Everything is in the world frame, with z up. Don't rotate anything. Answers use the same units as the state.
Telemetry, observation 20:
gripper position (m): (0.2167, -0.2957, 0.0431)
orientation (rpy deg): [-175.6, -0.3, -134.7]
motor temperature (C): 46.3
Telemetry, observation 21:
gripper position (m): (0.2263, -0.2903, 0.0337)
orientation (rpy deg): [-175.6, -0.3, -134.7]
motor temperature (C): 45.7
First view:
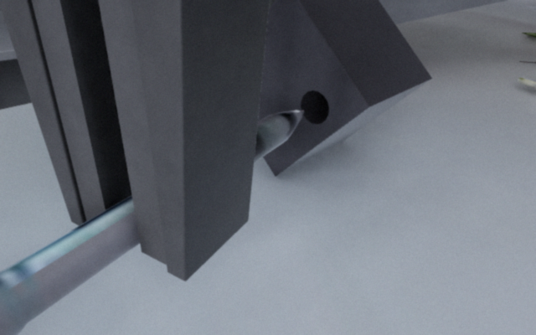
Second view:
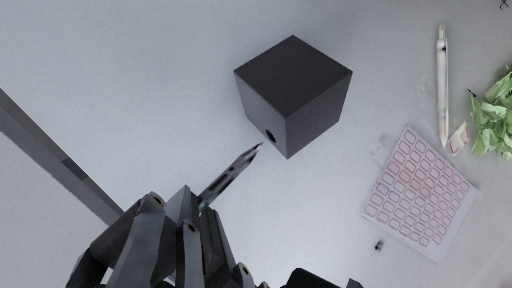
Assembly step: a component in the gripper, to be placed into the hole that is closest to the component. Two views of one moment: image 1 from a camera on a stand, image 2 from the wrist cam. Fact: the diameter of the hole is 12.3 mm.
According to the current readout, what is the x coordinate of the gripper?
0.2263 m
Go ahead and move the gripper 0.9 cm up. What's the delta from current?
(0.0000, 0.0000, 0.0090)
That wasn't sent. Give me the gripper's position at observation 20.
(0.2167, -0.2957, 0.0431)
